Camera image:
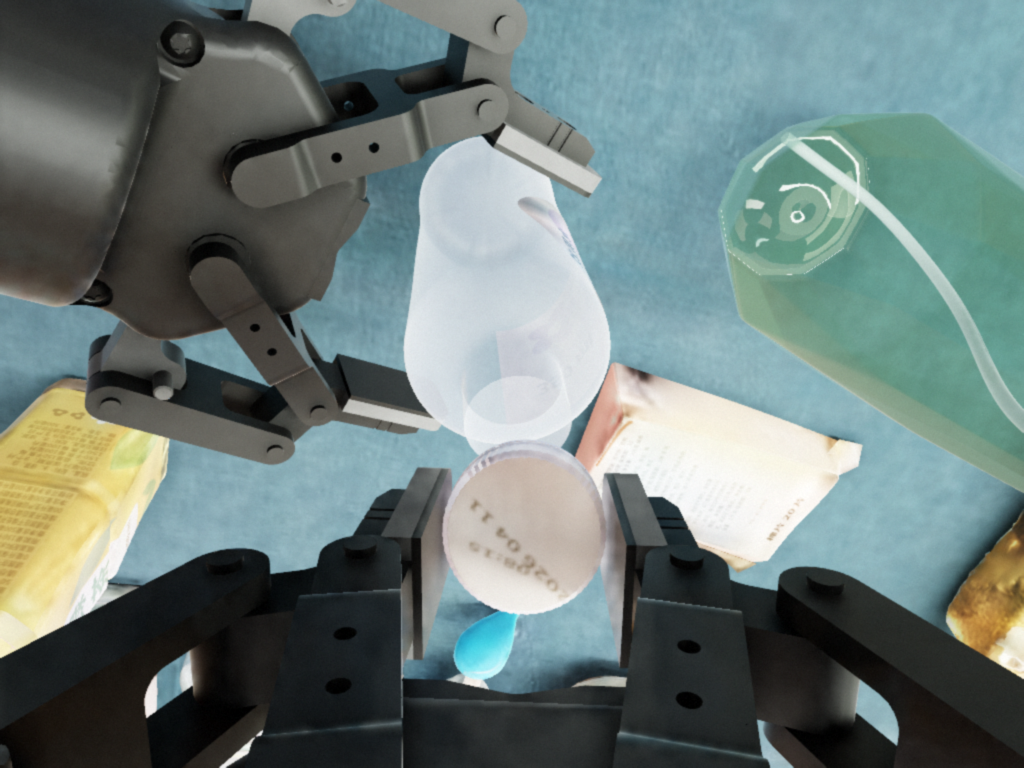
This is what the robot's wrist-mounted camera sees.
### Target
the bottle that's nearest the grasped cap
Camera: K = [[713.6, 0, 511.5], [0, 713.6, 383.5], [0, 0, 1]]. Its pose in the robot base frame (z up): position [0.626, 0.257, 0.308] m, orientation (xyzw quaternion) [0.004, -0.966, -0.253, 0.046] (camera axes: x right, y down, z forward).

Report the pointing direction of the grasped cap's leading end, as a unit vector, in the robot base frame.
[-0.12, 0.50, -0.86]
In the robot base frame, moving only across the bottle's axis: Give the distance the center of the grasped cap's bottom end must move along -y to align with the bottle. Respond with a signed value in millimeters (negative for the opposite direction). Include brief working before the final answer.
Move right ≈ 1.7 mm, along [-0.98, -0.17, 0.00]
Move to the far side ≈ -11.7 mm, along [-0.17, 0.98, 0.00]
y: 1.7 × -0.17 + -11.7 × 0.98 = -11.8 mm
Final answer: +11.8
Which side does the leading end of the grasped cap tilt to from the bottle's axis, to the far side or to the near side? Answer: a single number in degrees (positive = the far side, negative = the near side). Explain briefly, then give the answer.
If it were straight, the grasped cap would be seen about 40° from end-on
It's seen about 10° from end-on
Its tail end leans 40 - 10 = 30° to the near side, so its leading end points to the far side
Final answer: +30
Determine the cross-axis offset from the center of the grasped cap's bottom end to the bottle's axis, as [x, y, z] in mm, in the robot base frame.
[0.3, -11.8, 0.0]
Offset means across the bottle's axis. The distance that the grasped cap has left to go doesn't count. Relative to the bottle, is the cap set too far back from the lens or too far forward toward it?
Too far back from the lens, 11.7 mm.
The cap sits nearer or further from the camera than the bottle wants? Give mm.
Further, 11.7 mm.
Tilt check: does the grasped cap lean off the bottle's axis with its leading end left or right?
right
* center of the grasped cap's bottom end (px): (525, 515)
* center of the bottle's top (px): (518, 423)
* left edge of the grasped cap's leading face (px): (450, 527)
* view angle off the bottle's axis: 33 deg
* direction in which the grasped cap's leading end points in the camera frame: [0.03, 0.01, 1.00]
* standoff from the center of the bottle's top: 18.6 mm
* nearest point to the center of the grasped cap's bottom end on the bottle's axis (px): (526, 471)
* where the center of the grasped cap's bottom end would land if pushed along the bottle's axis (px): (517, 465)
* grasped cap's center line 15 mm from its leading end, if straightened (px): (533, 564)
